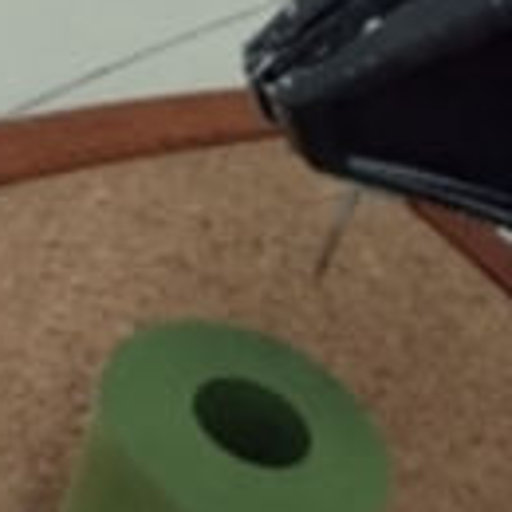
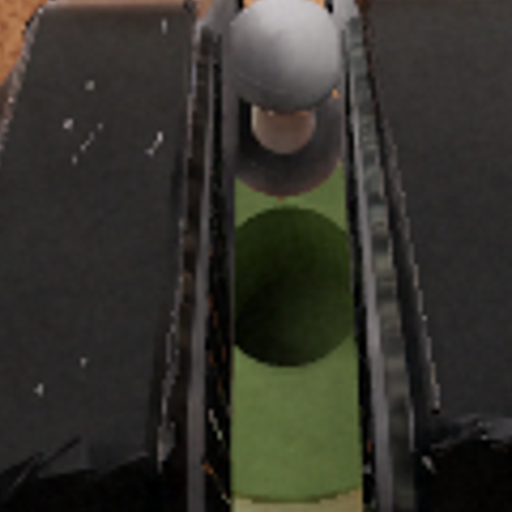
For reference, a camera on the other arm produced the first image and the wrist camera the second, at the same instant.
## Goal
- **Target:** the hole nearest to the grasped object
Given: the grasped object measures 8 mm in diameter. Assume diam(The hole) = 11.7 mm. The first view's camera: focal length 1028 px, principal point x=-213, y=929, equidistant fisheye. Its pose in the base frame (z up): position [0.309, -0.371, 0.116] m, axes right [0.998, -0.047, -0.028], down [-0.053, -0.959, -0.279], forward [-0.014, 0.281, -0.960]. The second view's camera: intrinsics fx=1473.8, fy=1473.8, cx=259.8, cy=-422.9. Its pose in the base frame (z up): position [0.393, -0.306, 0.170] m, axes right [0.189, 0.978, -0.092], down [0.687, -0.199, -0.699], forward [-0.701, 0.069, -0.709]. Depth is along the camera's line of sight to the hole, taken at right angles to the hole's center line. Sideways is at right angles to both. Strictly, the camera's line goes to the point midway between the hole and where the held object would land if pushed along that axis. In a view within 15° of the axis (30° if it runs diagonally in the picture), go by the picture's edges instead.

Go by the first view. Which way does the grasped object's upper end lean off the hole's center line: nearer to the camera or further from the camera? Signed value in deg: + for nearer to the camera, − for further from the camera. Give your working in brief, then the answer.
If it were straight, the grasped object would be seen about 59° from end-on
It's seen about 64° from end-on
Its upper end leans 64 - 59 = 5° further from the camera, so its bottom points nearer to the camera
=> -5
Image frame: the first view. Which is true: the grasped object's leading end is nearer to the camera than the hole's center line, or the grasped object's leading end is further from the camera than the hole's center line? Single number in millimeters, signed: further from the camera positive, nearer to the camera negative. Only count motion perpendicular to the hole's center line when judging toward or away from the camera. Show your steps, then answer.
The first view: bottom at x=313, y=287, hole at x=252, y=421
The second view: bottom at x=280, y=202, hole at x=287, y=283
Let g be the gap along the axis, d the offset away from the first view's camera, and s the offset to the right in the first view
s ≈ -0.1 mm
In the first view it looks 12.8 mm out along the axis: 0.77 g + 0.64 d = 12.8
In the second view it looks 5.0 mm out along the axis: 0.33 g - 0.54 d - 0.77 s = 5.0
Solving: g = 16.0 mm, d = 0.7 mm
=> 0.7
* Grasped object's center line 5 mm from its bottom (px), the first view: x=334, y=239
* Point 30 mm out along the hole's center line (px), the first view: x=373, y=156
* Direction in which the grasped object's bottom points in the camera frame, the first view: [-0.01, 0.36, 0.93]
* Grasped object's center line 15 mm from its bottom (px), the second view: x=283, y=110
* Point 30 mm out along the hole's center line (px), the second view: x=249, y=108
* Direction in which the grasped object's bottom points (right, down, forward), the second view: [0.00, 0.68, 0.73]
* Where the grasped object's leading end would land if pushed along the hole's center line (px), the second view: x=297, y=286
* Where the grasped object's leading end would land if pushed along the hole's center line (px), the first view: x=253, y=415
